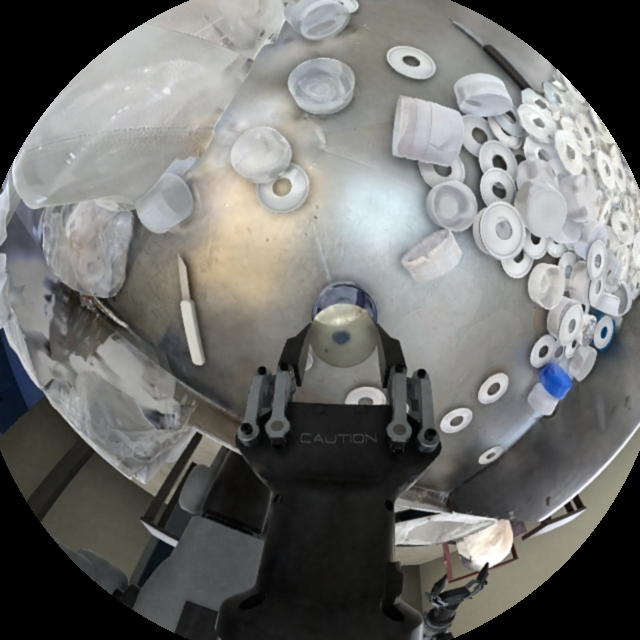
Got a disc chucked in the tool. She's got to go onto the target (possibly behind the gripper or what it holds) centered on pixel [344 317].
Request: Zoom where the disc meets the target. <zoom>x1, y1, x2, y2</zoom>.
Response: <zoom>270, 250, 390, 370</zoom>
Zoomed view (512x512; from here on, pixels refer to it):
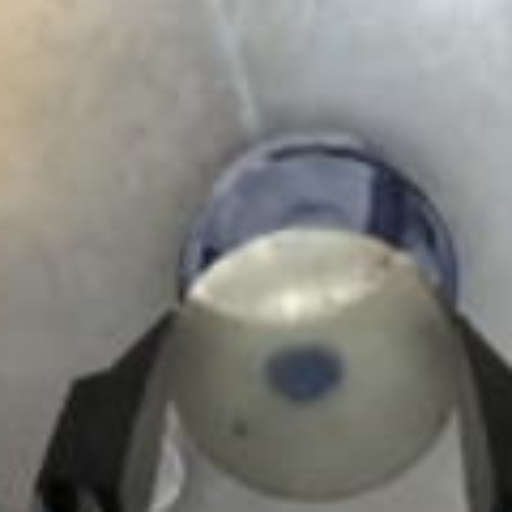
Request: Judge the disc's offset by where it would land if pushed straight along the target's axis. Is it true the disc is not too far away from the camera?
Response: No
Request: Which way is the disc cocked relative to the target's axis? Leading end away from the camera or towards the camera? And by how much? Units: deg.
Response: 4° away
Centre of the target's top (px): (317, 288)
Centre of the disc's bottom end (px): (314, 369)
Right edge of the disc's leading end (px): (460, 371)
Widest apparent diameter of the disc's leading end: 292 px
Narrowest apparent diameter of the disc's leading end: 271 px
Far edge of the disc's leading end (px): (311, 498)
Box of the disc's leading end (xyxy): [168, 226, 460, 497]
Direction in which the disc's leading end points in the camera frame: [0.11, -0.31, 0.95]
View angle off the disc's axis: 22°
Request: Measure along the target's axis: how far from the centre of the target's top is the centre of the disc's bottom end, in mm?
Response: Hard to tell at this size: about 17 to 40 mm. A closer look would settle it.
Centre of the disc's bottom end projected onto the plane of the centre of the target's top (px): (315, 314)
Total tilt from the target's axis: 4°
